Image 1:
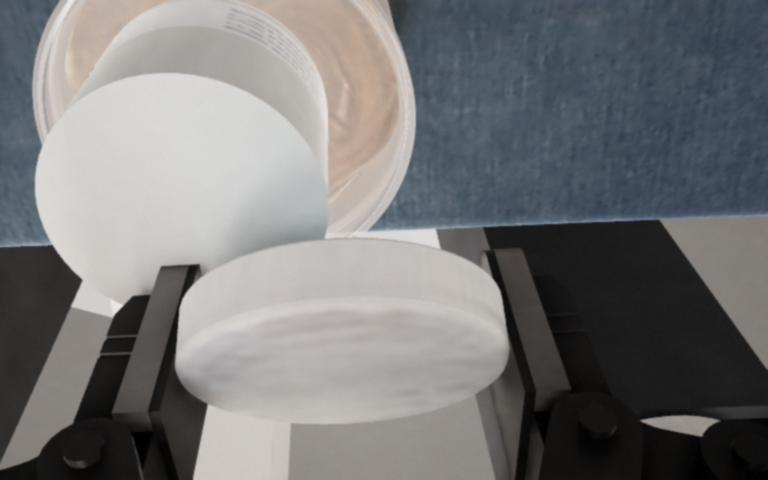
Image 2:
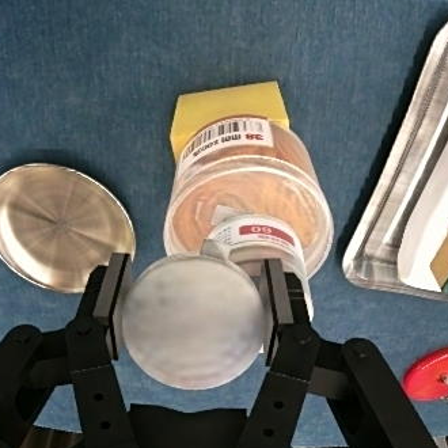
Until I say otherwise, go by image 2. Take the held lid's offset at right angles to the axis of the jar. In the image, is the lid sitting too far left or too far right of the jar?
Left
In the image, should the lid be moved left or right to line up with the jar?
Right
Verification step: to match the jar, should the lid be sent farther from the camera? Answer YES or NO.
YES
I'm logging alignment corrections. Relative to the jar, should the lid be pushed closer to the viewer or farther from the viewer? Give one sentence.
It should be pushed farther from the viewer.
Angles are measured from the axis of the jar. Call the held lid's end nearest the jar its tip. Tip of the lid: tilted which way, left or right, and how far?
2° to the left
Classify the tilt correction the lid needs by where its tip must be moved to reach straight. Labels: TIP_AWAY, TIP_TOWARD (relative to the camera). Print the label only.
TIP_TOWARD
